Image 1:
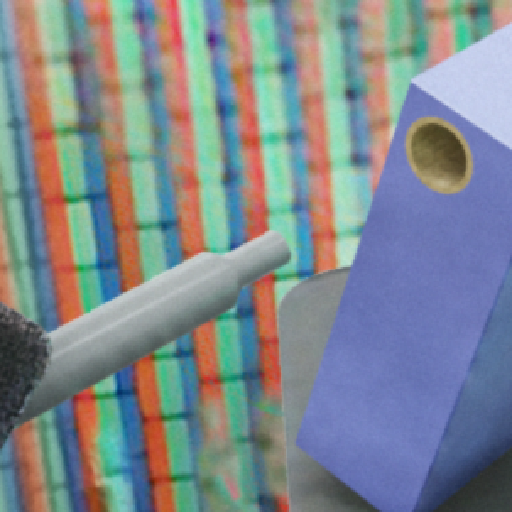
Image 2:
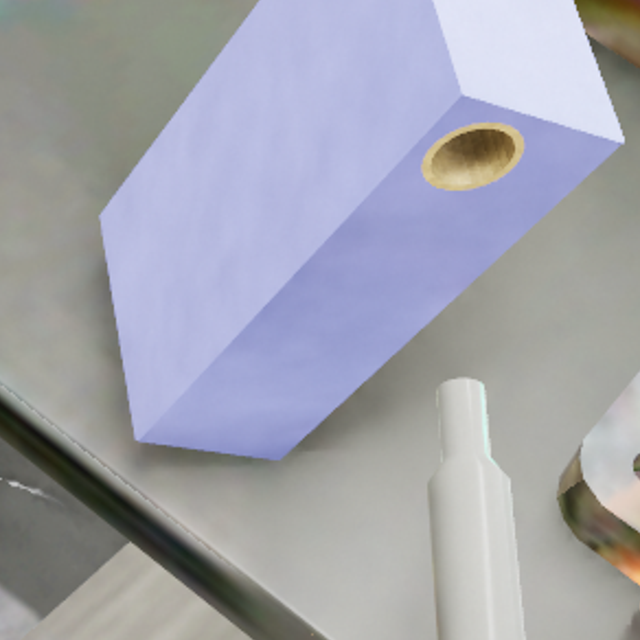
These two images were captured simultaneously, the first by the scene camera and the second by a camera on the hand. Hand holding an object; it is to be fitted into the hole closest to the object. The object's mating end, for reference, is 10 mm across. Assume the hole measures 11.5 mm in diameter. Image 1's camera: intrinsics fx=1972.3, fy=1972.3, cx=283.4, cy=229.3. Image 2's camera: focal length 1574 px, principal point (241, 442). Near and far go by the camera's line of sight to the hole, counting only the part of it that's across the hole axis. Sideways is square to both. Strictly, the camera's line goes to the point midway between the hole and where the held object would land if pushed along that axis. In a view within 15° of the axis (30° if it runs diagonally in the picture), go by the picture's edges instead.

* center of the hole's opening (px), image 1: (438, 155)
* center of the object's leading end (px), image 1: (278, 247)
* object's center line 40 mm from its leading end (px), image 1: (79, 354)
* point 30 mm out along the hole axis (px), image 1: (327, 223)
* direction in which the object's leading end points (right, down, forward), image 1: [0.74, -0.40, 0.54]
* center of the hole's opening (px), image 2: (472, 157)
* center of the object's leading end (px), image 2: (460, 389)
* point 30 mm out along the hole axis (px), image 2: (530, 344)
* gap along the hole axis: 33 mm
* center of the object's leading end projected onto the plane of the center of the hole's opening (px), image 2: (403, 184)
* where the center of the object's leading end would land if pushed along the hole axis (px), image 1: (399, 173)
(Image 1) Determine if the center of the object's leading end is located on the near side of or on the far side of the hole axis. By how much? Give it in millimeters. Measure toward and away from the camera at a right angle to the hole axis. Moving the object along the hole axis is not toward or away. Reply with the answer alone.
far side, 10 mm
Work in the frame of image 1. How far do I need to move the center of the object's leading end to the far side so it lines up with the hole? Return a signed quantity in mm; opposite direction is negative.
-10
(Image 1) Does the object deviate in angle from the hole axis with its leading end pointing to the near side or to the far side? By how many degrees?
near side, 9.1°
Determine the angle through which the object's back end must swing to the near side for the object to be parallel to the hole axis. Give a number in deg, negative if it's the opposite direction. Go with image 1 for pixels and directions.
9.1
